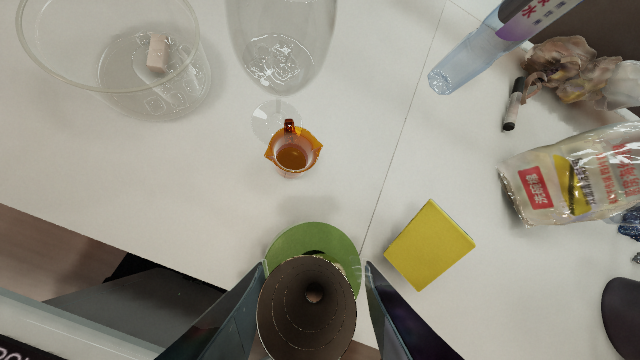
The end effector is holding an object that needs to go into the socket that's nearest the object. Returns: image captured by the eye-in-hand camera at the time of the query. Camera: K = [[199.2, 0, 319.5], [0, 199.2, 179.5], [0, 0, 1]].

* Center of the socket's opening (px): (314, 274)
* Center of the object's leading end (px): (320, 281)
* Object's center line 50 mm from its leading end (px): (317, 287)
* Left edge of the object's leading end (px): (295, 282)
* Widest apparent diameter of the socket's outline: 51 px
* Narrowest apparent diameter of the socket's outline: 45 px
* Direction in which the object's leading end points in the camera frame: [0.06, 0.37, 0.93]
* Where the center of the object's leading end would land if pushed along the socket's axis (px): (314, 273)
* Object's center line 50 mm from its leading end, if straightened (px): (335, 300)
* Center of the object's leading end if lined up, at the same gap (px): (319, 282)
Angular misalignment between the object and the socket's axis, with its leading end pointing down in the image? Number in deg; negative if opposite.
11
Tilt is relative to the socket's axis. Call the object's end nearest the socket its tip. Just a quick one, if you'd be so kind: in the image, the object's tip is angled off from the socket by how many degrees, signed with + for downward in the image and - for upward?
+11°
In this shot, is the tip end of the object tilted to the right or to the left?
It's tilted to the right.
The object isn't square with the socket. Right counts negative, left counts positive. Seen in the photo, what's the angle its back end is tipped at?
16°
